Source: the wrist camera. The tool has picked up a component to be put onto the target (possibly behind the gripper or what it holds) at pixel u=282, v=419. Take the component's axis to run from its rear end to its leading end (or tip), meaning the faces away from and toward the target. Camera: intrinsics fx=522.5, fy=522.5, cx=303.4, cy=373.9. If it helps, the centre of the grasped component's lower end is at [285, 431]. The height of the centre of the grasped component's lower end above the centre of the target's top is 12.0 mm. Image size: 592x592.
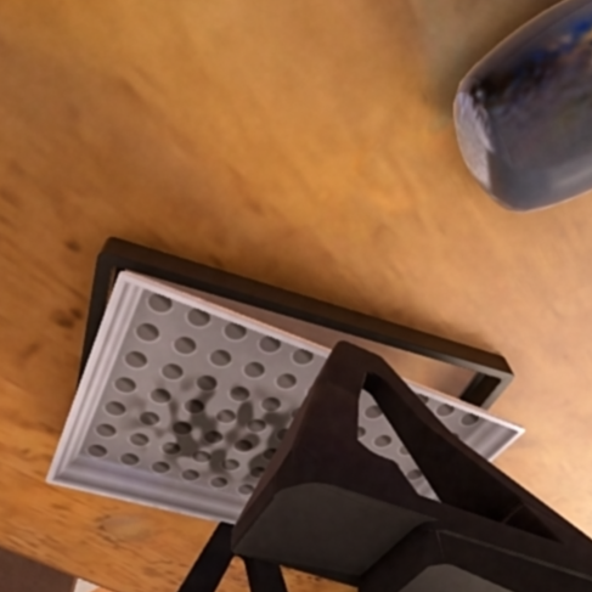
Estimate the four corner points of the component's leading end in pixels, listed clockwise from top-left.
[139, 271], [496, 411], [374, 529], [70, 452]
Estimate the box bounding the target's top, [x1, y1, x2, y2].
[63, 248, 519, 522]
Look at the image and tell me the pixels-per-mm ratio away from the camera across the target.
2.0
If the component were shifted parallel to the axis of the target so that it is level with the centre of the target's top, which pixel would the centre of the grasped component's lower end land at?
[284, 406]
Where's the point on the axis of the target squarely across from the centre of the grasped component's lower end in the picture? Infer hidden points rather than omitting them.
[283, 445]
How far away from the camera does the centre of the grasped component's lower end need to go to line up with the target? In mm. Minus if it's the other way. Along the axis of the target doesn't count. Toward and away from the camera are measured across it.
7
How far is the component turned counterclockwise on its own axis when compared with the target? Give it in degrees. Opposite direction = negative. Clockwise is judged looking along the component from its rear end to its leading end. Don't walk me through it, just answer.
-7
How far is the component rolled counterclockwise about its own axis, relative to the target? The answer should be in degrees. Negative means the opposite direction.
-7
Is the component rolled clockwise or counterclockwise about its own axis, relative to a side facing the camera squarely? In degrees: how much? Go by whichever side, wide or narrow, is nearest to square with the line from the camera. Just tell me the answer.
Clockwise, 30°
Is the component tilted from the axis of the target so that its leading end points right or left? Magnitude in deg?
Left, 1°
